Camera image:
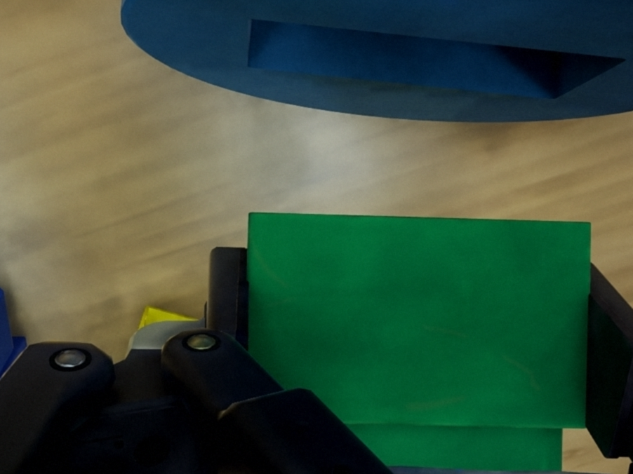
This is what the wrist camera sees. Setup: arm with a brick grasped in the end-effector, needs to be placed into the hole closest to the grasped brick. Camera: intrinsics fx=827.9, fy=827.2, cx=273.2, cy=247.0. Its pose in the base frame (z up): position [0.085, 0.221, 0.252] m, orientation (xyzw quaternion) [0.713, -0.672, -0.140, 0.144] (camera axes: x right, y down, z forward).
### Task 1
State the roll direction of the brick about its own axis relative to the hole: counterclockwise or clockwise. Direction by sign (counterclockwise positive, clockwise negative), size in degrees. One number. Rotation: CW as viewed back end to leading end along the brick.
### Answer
0

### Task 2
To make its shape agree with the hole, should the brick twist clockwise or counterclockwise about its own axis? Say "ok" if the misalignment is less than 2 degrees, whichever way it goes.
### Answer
ok

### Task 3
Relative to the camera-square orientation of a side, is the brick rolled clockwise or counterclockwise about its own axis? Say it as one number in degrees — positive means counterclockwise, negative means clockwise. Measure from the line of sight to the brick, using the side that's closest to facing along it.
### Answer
-11

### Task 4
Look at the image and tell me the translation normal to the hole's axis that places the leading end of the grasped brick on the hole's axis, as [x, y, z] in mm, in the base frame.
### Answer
[3.6, 1.7, 7.7]

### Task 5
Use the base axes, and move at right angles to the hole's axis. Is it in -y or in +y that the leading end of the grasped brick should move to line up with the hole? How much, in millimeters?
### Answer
1.7 mm +y

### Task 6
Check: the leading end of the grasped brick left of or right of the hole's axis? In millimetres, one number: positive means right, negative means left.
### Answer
0.2

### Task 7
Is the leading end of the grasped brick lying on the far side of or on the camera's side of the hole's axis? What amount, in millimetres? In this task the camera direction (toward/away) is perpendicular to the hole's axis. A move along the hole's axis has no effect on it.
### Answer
8.7 mm to the far side

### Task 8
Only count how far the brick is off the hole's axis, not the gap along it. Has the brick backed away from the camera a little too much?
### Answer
Yes

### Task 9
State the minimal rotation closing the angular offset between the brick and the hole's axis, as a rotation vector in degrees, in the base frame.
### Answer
[-2, 0, -4]

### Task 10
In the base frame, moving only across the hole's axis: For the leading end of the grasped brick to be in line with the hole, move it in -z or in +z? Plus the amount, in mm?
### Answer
7.7 mm +z

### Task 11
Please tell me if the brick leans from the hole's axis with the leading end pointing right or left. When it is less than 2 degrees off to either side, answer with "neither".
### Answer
Left

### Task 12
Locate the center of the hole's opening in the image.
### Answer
(418, 63)

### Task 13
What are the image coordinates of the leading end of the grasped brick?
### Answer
(405, 222)

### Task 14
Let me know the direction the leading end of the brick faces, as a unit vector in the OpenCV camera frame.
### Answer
[0.03, -1.00, 0.03]

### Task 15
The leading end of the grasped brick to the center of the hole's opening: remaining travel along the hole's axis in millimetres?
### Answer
29.9 mm

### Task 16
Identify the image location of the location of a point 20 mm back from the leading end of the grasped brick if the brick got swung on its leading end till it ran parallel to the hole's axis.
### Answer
(396, 321)

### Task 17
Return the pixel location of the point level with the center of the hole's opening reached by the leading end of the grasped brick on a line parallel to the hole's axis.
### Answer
(418, 74)
